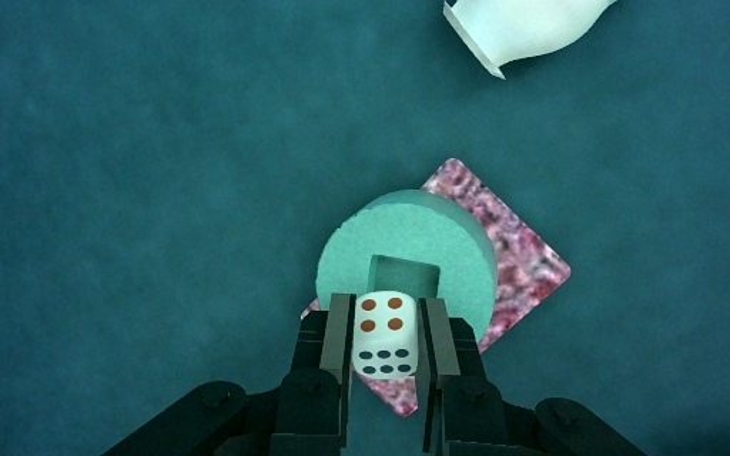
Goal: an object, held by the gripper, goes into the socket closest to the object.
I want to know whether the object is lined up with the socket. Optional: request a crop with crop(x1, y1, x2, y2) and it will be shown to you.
crop(310, 210, 510, 410)
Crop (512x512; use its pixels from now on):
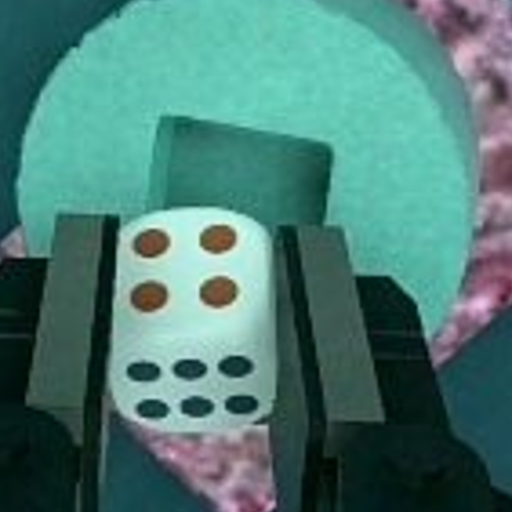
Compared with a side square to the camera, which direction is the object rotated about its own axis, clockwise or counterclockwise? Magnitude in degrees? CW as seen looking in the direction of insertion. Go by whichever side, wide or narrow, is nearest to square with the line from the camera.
8.0° counterclockwise
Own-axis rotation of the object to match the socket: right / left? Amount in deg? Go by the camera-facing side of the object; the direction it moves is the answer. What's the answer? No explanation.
9.4° right
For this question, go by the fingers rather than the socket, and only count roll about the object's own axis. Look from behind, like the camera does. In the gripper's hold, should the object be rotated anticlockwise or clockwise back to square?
It should be rotated clockwise by 9.9 degrees.
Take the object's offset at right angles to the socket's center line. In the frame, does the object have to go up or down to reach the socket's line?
It has to go down in the frame.
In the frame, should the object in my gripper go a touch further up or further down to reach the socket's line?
down
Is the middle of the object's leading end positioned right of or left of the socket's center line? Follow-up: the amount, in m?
0.0002 m right
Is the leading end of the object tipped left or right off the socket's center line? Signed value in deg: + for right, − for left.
-9.6
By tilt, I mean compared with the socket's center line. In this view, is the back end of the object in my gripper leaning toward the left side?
No
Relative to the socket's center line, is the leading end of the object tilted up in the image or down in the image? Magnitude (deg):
29.2° up
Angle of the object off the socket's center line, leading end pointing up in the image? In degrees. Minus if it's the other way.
29.2
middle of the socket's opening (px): (234, 212)
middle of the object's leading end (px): (196, 255)
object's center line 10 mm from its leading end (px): (193, 327)
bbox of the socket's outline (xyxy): [137, 111, 335, 312]
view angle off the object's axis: 49.8°
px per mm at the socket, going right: 7.9
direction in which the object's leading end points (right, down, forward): [0.06, -0.68, 0.73]
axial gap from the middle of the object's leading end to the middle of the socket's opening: 0.0220 m
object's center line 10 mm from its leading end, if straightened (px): (175, 288)
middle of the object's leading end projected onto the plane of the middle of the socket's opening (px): (235, 194)
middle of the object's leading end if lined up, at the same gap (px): (194, 275)
